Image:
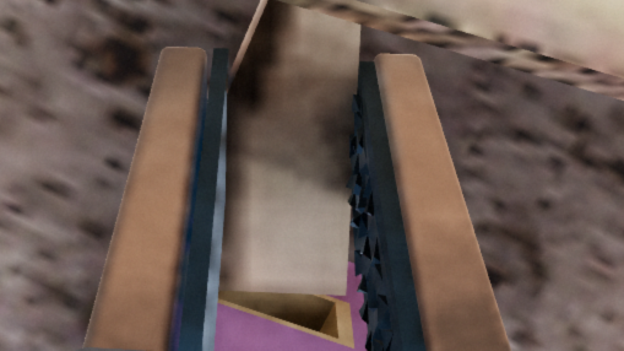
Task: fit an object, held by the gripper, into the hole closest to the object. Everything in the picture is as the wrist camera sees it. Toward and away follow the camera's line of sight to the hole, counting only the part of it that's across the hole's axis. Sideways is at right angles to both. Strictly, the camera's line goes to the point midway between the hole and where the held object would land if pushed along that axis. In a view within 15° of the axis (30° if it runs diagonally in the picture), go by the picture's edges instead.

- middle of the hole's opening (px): [274, 299]
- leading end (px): [281, 280]
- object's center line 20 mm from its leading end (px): [286, 159]
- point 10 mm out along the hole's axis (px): [300, 247]
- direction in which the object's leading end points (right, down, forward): [0.00, 0.93, 0.37]
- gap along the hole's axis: 4 mm
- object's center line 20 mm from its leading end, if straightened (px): [337, 171]
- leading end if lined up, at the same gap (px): [283, 281]
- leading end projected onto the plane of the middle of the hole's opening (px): [272, 298]
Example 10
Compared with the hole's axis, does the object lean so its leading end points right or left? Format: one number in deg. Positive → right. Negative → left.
20
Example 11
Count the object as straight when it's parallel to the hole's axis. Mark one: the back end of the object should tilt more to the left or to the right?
right
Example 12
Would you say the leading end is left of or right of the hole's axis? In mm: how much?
0 mm
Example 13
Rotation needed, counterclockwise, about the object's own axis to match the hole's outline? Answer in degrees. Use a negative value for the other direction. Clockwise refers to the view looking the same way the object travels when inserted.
0
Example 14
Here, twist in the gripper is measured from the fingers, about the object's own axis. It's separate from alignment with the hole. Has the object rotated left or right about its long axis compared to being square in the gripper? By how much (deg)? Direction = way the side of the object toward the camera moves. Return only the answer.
1° right
